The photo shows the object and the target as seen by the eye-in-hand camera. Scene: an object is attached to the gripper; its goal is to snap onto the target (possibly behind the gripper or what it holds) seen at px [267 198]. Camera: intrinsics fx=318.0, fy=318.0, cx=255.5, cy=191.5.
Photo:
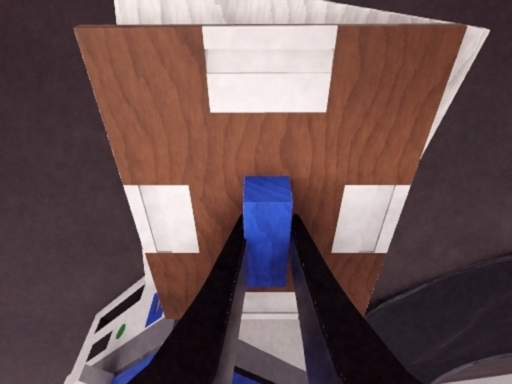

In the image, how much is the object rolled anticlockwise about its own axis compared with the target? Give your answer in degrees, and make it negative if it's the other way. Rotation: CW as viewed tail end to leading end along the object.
8
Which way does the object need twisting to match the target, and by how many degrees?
Clockwise, 8°
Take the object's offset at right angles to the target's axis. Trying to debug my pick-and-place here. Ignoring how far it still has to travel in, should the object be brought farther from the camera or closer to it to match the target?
Closer
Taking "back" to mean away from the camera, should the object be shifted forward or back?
forward
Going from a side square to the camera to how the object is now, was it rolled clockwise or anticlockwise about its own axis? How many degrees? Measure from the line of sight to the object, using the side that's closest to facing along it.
clockwise, 2°
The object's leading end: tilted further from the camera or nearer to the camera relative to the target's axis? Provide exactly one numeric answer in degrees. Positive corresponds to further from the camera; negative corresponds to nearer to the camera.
1
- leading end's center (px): [265, 215]
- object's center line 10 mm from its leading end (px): [266, 232]
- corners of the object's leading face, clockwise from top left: [79, 24], [460, 23], [361, 312], [166, 312]
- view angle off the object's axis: 41°
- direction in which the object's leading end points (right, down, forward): [0.00, -0.60, 0.80]
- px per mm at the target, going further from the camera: 1.9
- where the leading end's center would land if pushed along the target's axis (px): [265, 210]
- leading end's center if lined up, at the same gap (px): [267, 203]
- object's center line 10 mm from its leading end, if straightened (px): [266, 232]
